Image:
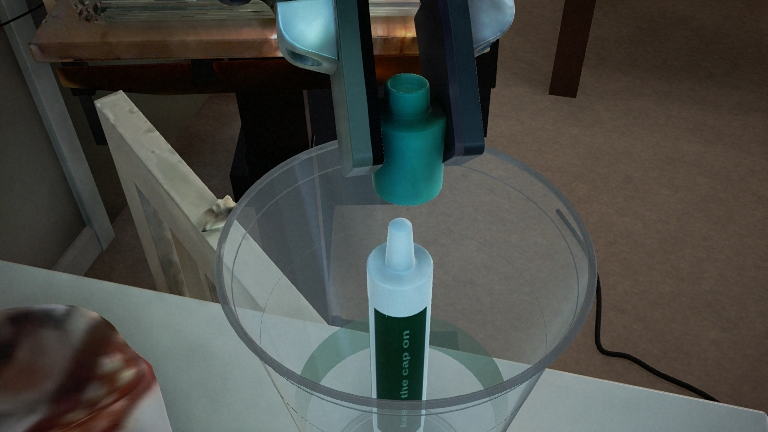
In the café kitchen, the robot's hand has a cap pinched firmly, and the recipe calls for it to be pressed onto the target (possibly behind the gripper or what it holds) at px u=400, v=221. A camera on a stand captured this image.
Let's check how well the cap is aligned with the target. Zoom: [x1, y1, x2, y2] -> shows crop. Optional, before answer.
[280, 80, 500, 300]
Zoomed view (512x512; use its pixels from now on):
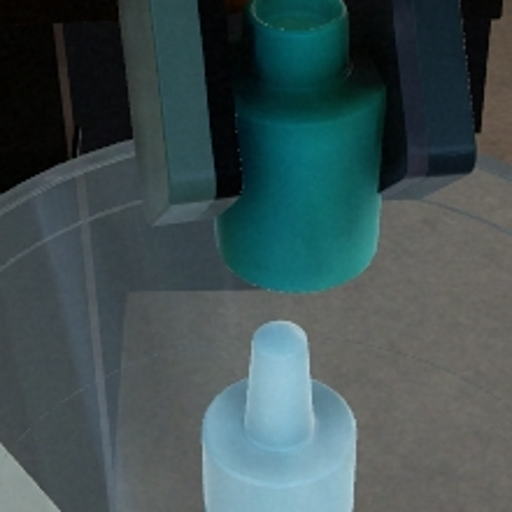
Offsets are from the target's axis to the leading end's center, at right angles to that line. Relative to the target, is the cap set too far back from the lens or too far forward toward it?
Too far back from the lens, 0.7 mm.
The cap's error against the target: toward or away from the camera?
Away
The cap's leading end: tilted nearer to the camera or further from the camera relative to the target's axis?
nearer
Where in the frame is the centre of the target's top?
(280, 329)
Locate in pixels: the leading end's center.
(295, 244)
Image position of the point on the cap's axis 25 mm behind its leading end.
(295, 32)
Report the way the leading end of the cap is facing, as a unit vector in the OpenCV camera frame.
[0.02, 0.79, 0.61]
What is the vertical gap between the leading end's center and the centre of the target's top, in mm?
11.7 mm
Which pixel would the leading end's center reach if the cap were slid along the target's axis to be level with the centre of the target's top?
(293, 325)
